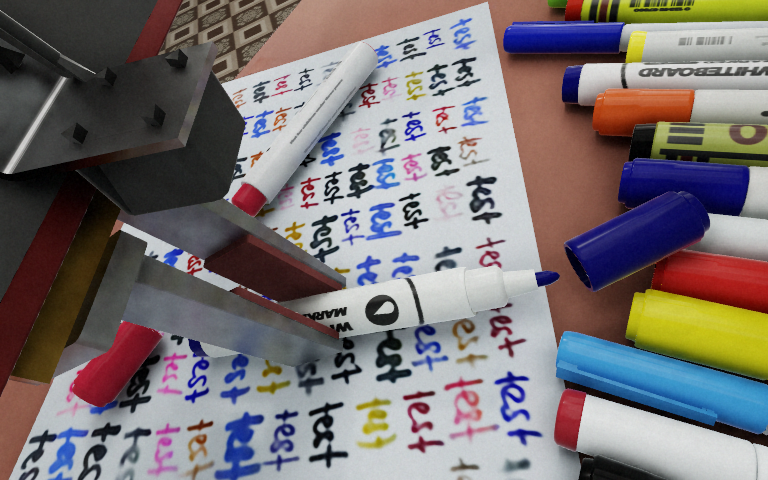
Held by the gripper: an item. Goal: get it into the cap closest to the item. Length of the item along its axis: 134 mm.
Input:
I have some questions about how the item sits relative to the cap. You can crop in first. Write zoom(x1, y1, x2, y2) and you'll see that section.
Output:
zoom(440, 210, 620, 390)
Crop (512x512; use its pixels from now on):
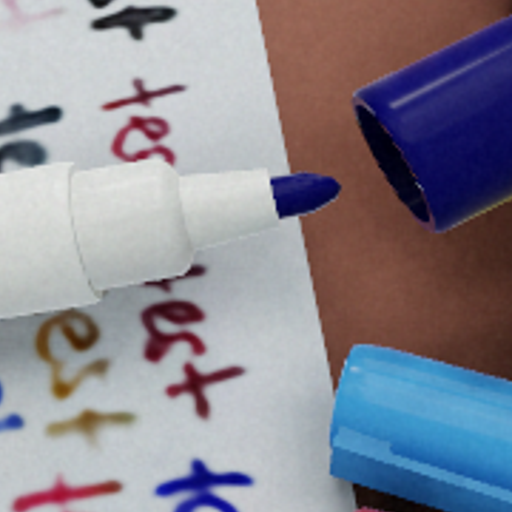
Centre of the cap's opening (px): [391, 163]
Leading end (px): [342, 186]
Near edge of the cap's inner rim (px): [403, 158]
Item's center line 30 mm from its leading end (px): [58, 235]
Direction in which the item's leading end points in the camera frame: [0.92, -0.21, -0.34]
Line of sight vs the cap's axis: 80°
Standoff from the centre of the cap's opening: 5 mm
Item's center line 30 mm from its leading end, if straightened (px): [79, 313]
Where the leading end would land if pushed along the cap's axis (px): [391, 162]
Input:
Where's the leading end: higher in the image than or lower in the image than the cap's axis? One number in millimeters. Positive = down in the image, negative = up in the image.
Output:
0
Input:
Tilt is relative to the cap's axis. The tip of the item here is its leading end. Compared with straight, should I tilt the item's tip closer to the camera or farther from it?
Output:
Farther from the camera.
